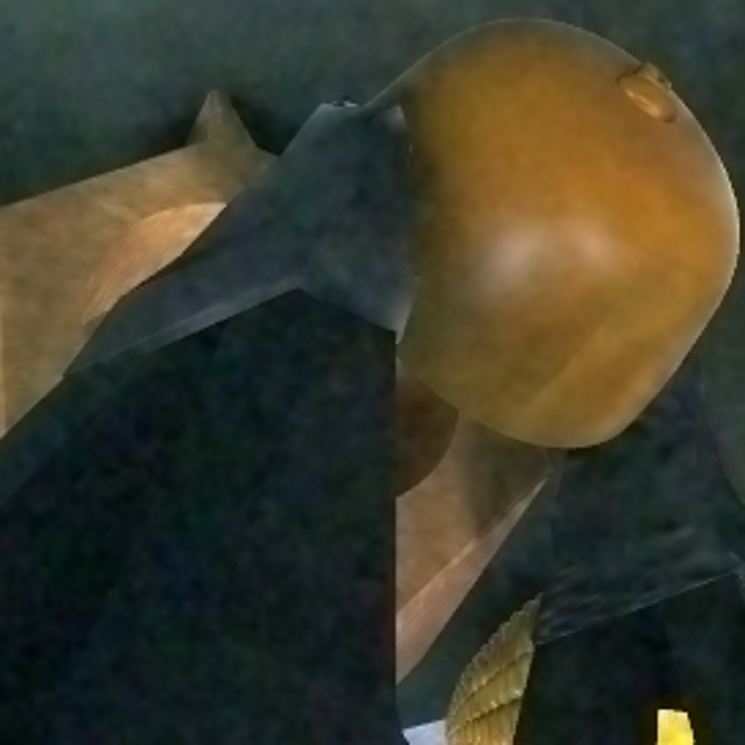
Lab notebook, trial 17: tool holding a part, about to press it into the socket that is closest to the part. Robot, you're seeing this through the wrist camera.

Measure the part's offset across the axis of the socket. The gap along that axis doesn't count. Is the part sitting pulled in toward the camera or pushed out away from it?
Pulled in toward the camera, 9.6 mm.
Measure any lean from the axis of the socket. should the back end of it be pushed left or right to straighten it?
left
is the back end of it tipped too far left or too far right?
right
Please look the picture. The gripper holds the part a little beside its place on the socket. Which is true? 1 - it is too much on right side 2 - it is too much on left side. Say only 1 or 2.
1
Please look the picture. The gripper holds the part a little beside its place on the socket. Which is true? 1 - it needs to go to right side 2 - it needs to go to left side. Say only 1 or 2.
2
